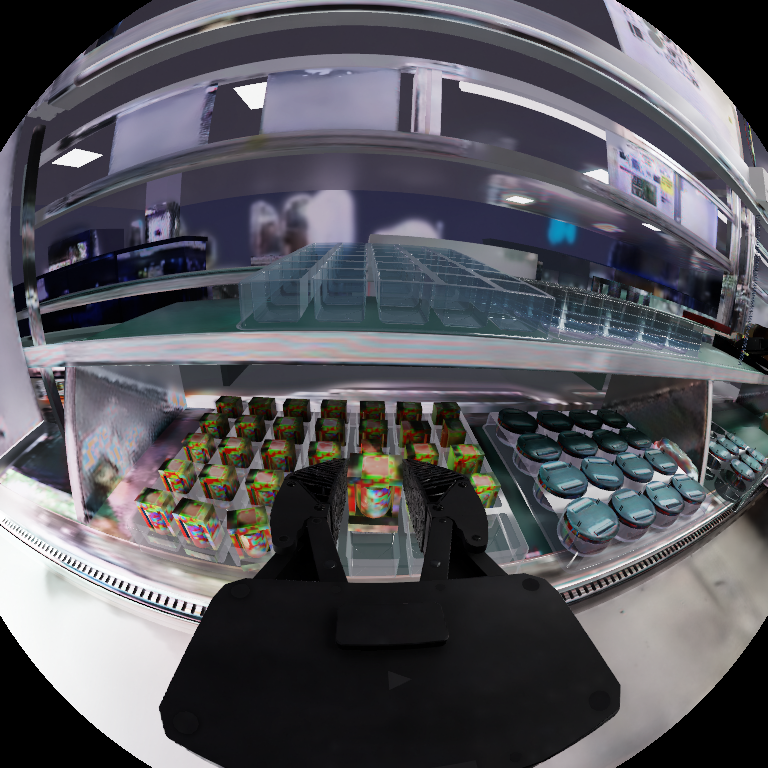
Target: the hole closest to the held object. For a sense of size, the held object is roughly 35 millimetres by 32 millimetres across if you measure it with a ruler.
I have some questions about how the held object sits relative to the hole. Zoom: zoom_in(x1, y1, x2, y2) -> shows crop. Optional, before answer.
zoom_in(290, 420, 490, 620)
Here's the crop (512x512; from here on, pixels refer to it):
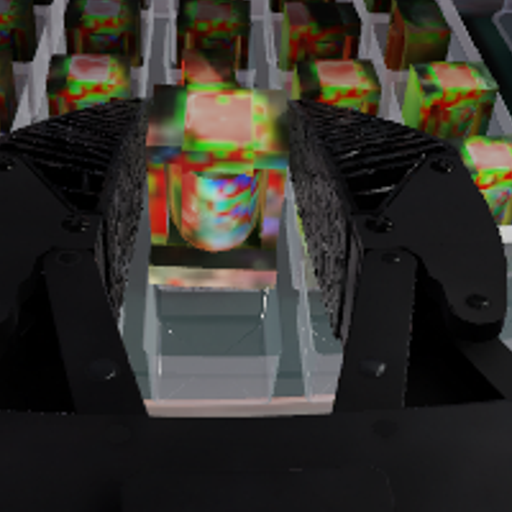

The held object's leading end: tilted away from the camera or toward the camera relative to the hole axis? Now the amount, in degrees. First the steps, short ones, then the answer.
If it were straight, the held object would be seen about 42° from end-on
It's seen about 34° from end-on
Its tail end leans 42 - 34 = 8° toward the camera, so its leading end points away from the camera
=> Away, 8°

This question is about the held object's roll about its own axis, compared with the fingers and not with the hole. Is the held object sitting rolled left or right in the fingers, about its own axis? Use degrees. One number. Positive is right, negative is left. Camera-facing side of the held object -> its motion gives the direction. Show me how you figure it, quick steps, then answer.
Across its leading end, its midline runs from (166, 240) to (260, 244)
Square in the fingers, that would run from (166, 242) to (260, 243)
So it's rolled about 2° left
=> -2

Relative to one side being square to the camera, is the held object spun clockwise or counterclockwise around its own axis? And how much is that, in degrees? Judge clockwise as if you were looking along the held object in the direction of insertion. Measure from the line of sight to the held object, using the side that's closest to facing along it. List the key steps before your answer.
Across its leading end, its midline runs from (166, 240) to (260, 244)
Square to the camera, that would run from (166, 240) to (260, 244)
So it's rolled about 0°
=> 0°

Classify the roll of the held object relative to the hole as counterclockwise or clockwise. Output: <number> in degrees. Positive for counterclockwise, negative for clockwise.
-2

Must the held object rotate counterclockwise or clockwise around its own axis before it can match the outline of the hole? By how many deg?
Counterclockwise, 2°

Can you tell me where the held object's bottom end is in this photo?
(213, 243)

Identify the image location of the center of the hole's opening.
(213, 303)

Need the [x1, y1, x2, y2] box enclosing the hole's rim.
[142, 253, 284, 355]

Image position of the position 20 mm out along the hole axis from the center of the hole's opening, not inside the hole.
(214, 261)

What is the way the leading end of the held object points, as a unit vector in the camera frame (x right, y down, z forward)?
[-0.05, 0.85, 0.52]

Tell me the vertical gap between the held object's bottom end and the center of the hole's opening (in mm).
30.3 mm

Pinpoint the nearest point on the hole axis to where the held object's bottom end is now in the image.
(215, 237)

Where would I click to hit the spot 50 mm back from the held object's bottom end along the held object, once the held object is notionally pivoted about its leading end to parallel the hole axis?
(219, 102)

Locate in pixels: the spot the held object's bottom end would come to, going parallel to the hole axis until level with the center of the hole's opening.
(211, 308)
